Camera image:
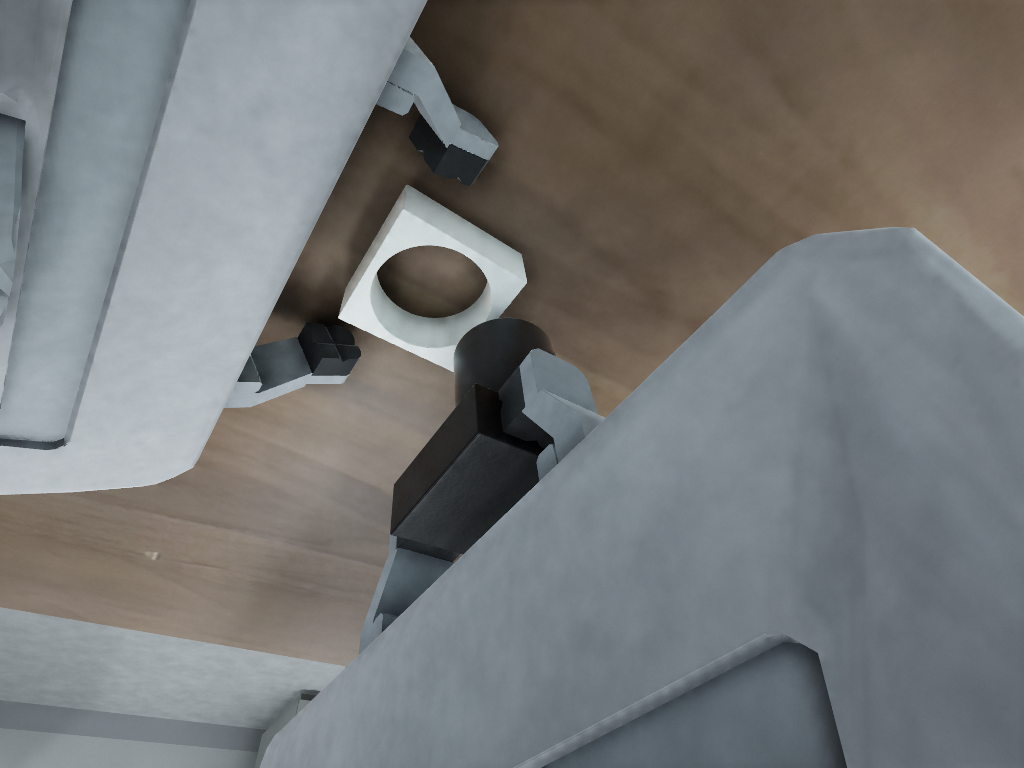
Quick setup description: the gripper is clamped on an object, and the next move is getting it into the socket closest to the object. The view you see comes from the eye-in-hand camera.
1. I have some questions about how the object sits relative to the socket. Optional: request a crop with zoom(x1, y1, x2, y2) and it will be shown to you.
zoom(220, 110, 670, 560)
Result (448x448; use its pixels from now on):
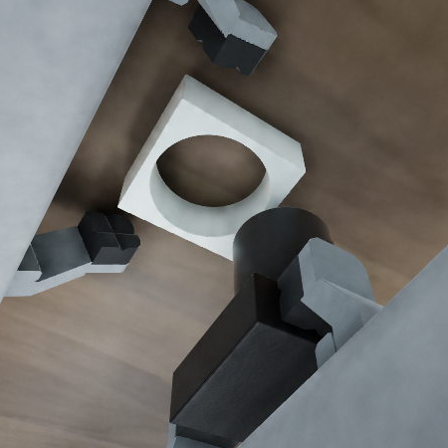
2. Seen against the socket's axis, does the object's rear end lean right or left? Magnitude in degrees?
right, 1°
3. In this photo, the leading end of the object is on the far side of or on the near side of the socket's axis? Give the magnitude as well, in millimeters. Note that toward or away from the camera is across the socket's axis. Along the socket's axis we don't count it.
far side, 19.2 mm
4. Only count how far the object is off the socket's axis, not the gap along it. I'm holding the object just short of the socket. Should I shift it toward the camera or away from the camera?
I should shift it toward the camera.
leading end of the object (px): [282, 247]
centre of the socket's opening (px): [210, 189]
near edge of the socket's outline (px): [205, 134]
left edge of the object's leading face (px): [232, 250]
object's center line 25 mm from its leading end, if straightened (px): [288, 295]
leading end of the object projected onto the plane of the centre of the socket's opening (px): [280, 231]
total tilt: 1°
